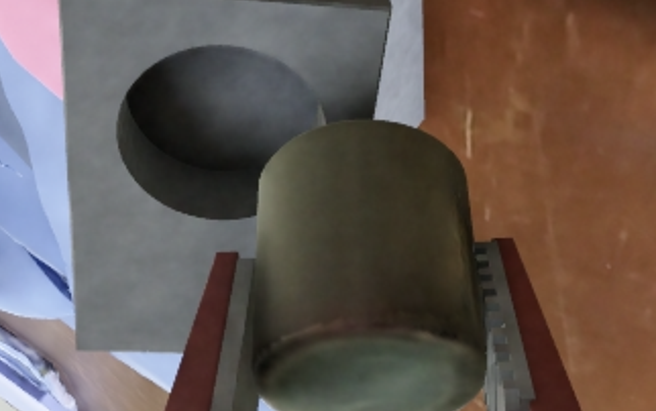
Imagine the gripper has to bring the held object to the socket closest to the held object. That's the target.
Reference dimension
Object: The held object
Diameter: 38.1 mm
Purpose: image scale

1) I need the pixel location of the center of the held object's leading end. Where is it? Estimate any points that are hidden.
(362, 185)

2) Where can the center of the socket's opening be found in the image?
(222, 138)

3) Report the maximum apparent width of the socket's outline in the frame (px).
210 px

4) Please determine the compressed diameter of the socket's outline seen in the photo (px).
174 px

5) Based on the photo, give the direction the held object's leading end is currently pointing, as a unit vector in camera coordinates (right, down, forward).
[-0.03, -0.79, 0.61]

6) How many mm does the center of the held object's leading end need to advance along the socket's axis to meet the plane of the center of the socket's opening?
9.5 mm

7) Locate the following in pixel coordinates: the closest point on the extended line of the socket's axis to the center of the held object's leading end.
(221, 167)

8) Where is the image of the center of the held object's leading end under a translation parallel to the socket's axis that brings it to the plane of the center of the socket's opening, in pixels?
(358, 156)

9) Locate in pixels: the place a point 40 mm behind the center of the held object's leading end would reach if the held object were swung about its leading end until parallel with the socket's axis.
(387, 338)

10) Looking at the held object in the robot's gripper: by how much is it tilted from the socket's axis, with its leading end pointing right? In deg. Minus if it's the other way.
4

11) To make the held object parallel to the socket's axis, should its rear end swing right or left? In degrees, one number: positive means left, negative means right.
-4

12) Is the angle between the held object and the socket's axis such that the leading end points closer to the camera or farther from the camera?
Closer

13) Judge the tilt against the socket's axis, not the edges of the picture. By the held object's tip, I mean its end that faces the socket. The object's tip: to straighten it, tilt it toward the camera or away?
Away, by 15°.

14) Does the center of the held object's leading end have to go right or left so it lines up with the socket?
Left

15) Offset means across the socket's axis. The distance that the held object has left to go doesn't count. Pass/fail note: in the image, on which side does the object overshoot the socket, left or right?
Right

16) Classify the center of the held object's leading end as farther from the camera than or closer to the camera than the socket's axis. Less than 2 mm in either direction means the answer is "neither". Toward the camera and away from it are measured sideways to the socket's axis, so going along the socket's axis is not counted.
Farther
